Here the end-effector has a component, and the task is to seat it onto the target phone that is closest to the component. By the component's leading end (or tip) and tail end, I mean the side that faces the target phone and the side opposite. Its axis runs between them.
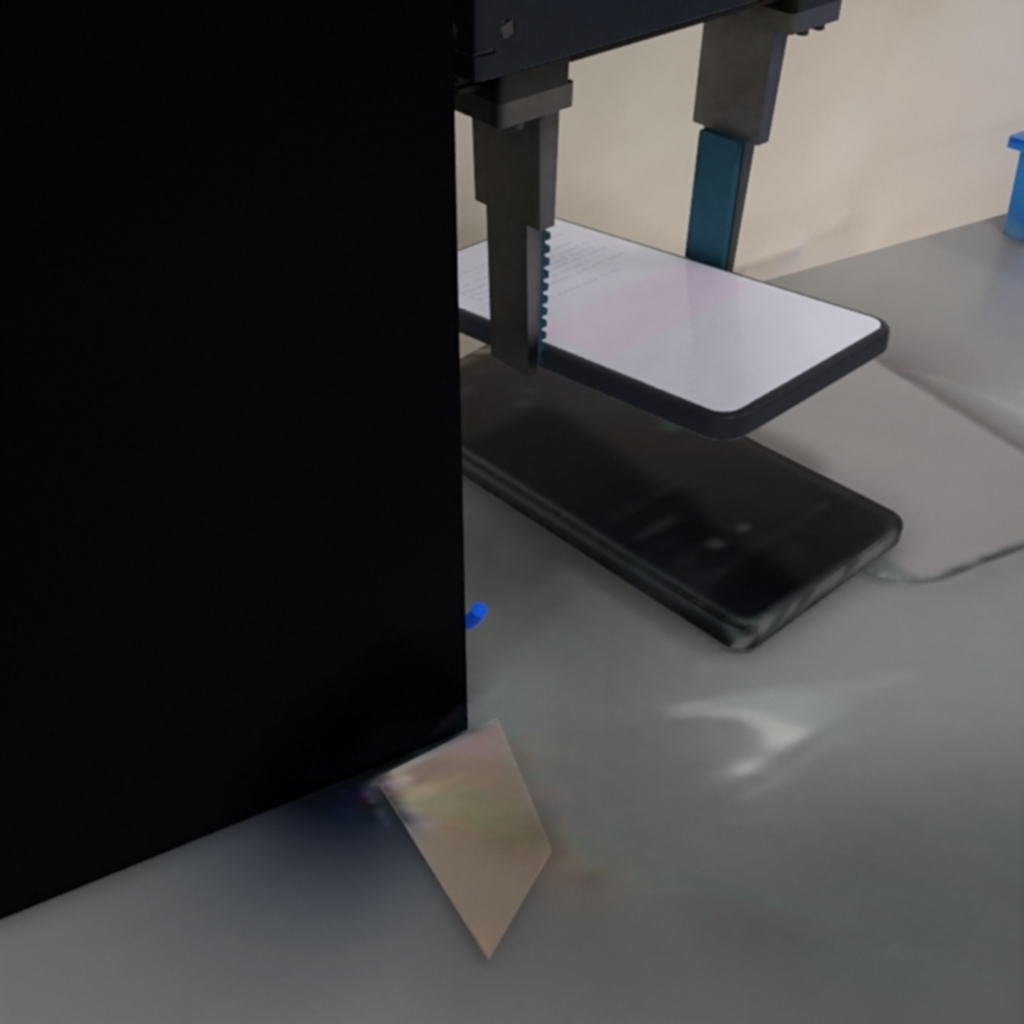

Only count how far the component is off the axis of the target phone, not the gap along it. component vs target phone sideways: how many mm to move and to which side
1.3 mm, right

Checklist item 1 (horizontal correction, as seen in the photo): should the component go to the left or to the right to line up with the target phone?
Right

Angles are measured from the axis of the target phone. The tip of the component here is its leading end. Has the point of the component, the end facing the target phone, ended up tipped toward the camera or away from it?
Toward the camera

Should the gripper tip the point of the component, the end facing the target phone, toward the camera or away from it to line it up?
Away from it

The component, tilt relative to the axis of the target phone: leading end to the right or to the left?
Right

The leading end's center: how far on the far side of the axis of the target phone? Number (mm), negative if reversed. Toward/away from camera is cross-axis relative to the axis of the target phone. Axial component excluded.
10.4

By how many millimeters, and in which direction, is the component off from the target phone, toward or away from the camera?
10.4 mm away from the camera

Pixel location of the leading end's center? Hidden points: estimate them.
(622, 321)

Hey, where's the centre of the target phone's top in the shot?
(618, 450)

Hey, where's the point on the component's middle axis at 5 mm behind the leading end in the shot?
(622, 307)

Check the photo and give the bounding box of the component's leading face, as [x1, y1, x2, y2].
[379, 232, 899, 449]

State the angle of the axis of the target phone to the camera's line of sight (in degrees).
56°

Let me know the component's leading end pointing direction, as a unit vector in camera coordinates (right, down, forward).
[0.06, 0.83, 0.55]

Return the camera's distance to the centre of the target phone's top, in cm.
41.6 cm

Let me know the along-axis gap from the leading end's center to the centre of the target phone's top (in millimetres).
43.4 mm

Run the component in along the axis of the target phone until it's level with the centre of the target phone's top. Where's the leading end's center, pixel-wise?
(615, 433)

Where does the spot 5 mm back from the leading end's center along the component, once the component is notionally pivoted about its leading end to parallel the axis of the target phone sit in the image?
(623, 307)

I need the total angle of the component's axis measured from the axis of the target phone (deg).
5°
